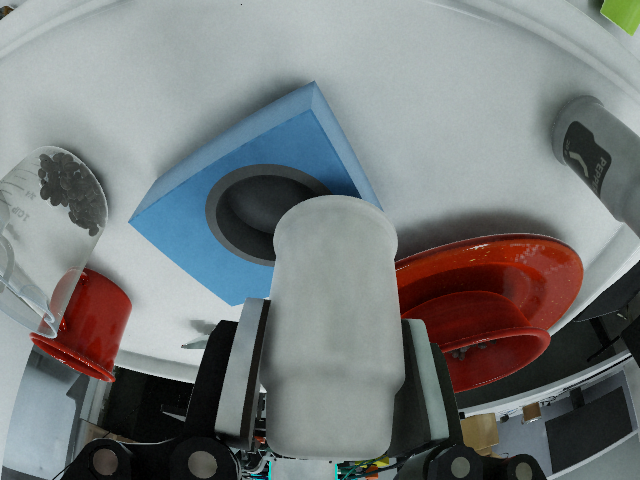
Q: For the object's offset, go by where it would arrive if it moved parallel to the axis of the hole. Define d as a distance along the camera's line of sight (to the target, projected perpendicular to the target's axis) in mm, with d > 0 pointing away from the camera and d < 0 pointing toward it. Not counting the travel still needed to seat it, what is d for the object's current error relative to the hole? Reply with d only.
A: -3
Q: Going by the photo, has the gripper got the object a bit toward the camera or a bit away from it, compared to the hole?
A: A bit toward the camera, 3 mm.
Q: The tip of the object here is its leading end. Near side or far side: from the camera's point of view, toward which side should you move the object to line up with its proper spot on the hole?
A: Far side
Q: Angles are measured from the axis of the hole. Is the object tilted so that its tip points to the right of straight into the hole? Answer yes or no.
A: yes
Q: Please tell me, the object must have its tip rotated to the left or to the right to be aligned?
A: To the left.
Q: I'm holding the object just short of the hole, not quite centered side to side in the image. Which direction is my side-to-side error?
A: Rightward.
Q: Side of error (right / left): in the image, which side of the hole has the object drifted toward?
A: Right
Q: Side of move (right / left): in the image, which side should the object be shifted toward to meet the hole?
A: Left
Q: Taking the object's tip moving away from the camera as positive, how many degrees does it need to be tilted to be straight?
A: -3°
